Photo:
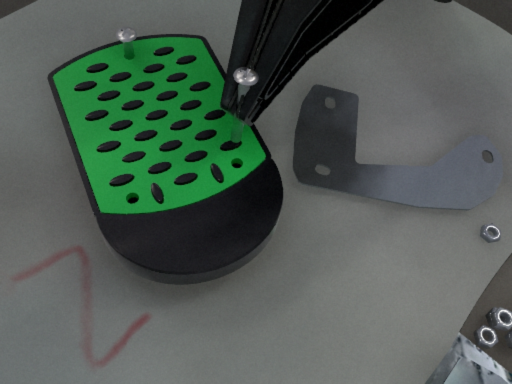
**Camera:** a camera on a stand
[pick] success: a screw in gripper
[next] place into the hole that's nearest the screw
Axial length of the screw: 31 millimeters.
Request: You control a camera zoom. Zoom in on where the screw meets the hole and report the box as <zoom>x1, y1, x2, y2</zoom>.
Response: <zoom>190, 60, 300, 170</zoom>
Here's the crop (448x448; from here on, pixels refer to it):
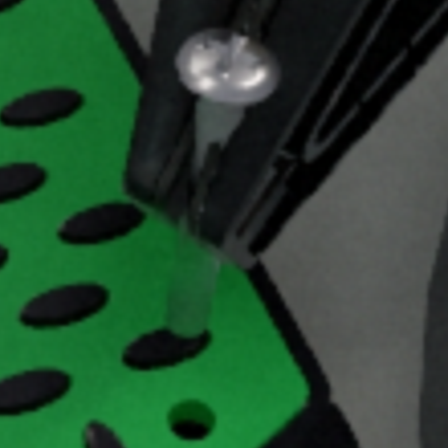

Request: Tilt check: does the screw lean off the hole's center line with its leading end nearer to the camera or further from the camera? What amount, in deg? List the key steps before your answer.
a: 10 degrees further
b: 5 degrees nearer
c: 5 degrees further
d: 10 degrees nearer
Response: Leading end at (186, 320)
30 mm back along its center line: (229, 61)
If it were straight, that would be at (209, 82)
The difference has a component of 24.5 px further from the camera
At about 9.8 px/mm, that's 24.5 / 9.8 = 2.5 mm
Its top leans asin(2.5 / 30) = 5° that way, so its leading end points nearer to the camera
Answer: b

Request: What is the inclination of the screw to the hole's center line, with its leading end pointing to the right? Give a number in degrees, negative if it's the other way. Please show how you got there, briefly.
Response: Leading end at (186, 320)
30 mm back along its center line: (229, 61)
If it were straight, that would be at (209, 82)
The difference has a component of 18.2 px to the right
At about 13.2 px/mm, that's 18.2 / 13.2 = 1.4 mm
Its top leans asin(1.4 / 30) = 3° that way, so its leading end points to the left
Answer: -3

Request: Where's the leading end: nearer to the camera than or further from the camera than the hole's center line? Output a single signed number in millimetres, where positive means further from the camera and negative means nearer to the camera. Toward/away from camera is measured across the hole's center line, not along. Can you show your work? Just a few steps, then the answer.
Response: Leading end at (186, 320), hole at (191, 419)
Gap along the axis ≈ 4.5 mm
Pushed straight in, it lands at (183, 350)
Its miss has a component of 68.0 px further from the camera
Scale that way ≈ 9.23 px/mm
Offset = 68.0 / 9.23 = 7.4 mm
Answer: +7.4
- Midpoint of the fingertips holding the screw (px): (203, 211)
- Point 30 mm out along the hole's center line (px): (215, 199)
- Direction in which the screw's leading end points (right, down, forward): [-0.14, 0.57, 0.81]
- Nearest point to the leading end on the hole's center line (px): (194, 390)
